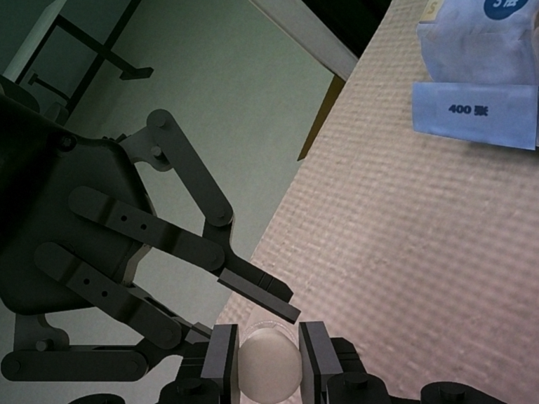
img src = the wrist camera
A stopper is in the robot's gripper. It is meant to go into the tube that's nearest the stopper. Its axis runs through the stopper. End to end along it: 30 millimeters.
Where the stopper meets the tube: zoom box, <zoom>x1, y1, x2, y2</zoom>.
<zoom>220, 294, 330, 404</zoom>
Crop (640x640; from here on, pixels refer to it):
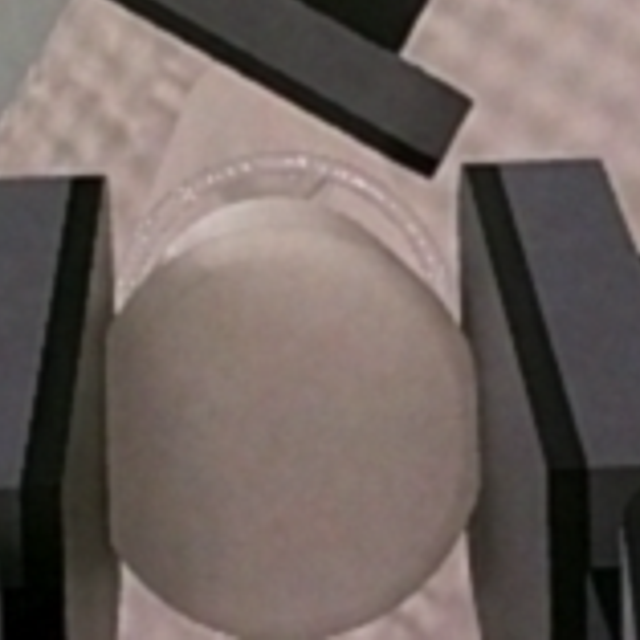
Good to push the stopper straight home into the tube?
Yes. It's lined up and straight, so slide it straight in.
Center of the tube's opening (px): (282, 330)
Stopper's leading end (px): (276, 343)
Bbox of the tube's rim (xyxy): [130, 176, 433, 488]
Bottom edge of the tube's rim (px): (282, 489)
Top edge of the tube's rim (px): (282, 173)
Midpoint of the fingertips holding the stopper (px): (293, 419)
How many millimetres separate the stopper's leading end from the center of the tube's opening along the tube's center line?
Hard to tell from nearly end-on: about 0 to 16 mm. A side view would help.
